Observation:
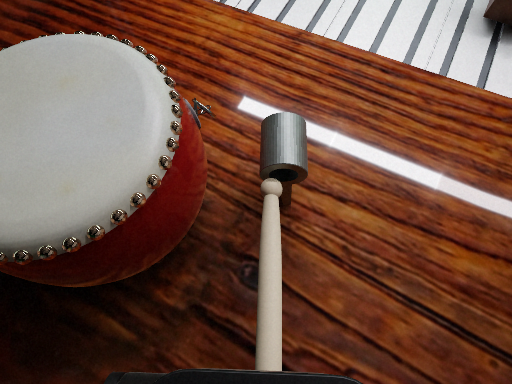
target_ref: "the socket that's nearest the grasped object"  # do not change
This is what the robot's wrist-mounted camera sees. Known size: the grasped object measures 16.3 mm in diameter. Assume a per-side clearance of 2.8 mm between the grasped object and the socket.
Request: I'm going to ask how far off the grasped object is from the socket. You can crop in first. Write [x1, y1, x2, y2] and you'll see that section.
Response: [190, 160, 320, 290]
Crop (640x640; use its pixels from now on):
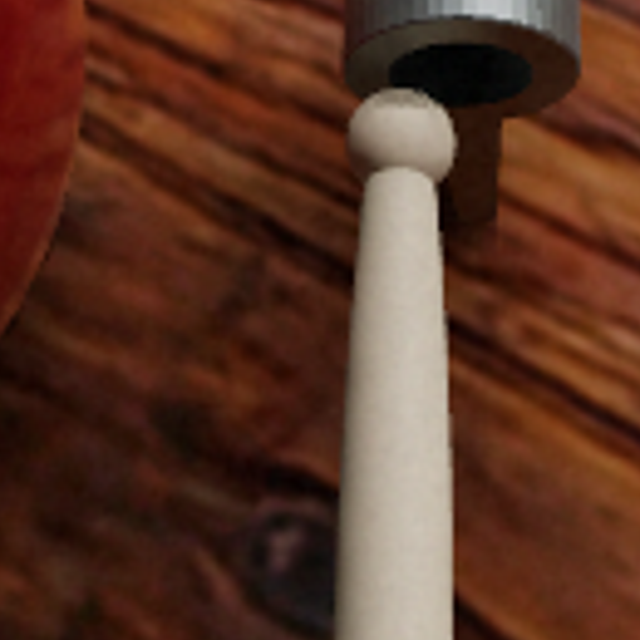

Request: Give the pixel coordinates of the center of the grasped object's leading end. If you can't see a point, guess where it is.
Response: [401, 96]

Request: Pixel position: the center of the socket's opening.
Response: [460, 75]

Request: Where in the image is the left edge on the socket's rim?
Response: [387, 75]

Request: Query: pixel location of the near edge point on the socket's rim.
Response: [462, 41]

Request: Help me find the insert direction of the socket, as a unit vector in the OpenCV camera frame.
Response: [0.04, -0.92, 0.39]

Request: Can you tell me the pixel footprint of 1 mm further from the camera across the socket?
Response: 3.0

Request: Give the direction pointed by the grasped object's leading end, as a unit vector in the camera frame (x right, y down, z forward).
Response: [0.04, -0.88, 0.47]

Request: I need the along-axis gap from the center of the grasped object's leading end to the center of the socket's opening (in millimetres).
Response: 2.5 mm

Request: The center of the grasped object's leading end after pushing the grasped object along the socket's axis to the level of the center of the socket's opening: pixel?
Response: [401, 81]

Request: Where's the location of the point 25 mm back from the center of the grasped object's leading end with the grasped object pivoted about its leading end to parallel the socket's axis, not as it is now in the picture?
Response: [398, 253]

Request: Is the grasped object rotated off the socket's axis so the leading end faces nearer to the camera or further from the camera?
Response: Further

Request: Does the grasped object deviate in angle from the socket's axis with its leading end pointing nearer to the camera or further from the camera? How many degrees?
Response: Further, 5°

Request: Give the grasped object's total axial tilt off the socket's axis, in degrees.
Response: 5°
